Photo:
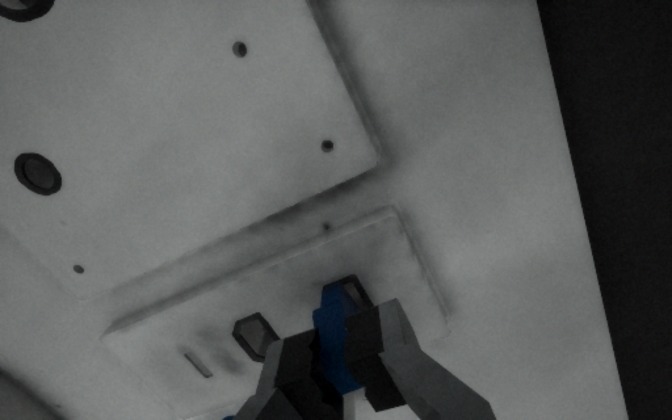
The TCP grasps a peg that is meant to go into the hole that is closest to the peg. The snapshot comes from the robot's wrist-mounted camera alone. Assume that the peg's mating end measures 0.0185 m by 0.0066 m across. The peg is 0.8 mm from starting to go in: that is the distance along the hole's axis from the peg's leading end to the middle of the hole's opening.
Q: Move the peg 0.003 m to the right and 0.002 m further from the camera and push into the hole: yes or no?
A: No. Turn the peg 4° clockwise, as seen from its rear end. Then make that move, and slide it straight in.
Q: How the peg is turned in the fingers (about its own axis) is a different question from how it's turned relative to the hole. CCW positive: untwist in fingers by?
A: -5°
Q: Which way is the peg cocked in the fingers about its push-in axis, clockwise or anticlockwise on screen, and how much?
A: anticlockwise, 5°
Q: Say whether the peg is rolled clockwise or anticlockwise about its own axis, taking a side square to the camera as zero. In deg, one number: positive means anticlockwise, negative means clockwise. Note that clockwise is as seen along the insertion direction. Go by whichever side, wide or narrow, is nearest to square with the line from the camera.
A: 30
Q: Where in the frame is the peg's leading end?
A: [345, 305]
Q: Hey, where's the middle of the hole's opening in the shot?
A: [354, 307]
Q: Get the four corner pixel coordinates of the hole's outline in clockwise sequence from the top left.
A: [330, 289], [352, 281], [377, 324], [356, 331]
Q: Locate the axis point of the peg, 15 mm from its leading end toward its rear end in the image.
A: [346, 342]
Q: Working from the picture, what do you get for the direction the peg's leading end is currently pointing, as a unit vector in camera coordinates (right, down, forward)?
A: [0.02, -0.44, 0.90]
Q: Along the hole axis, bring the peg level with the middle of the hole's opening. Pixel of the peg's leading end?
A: [345, 303]
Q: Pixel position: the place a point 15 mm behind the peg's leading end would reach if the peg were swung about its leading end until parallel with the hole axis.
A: [344, 341]
